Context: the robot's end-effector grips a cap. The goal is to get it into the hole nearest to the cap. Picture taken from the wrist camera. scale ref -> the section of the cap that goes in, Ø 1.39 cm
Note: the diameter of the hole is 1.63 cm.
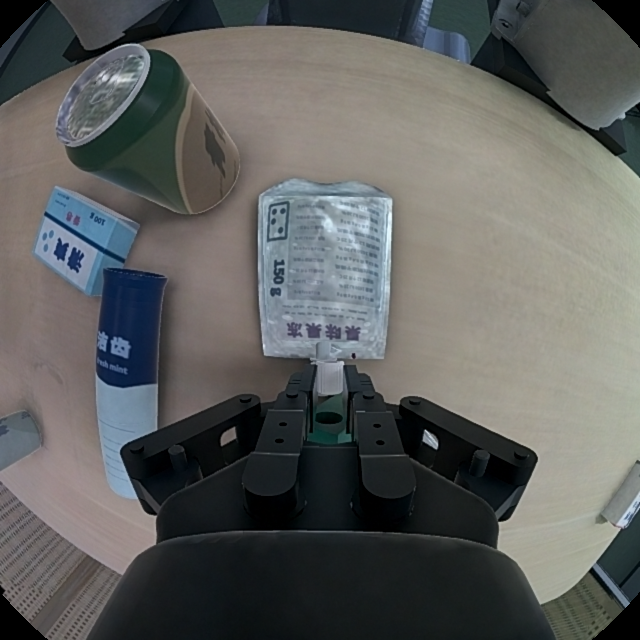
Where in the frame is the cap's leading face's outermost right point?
x=342, y=392

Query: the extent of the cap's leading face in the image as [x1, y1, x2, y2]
[316, 390, 342, 395]

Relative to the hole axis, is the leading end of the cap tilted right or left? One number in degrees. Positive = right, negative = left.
1

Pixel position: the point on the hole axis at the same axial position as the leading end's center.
x=329, y=395

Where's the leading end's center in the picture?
x=329, y=392

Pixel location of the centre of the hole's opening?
x=328, y=417

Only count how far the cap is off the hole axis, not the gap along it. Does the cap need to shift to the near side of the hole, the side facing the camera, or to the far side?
near

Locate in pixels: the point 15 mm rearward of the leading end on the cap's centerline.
x=330, y=365

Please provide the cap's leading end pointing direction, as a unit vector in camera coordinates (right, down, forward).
[-0.01, 1.00, -0.06]

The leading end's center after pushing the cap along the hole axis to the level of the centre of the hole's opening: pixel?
x=328, y=414

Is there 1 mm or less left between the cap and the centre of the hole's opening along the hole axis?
no

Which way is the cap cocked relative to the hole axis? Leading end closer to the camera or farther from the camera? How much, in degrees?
closer, 10°

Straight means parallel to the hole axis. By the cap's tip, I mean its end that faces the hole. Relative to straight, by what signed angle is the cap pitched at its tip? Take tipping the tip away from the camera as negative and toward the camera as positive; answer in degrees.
+10°
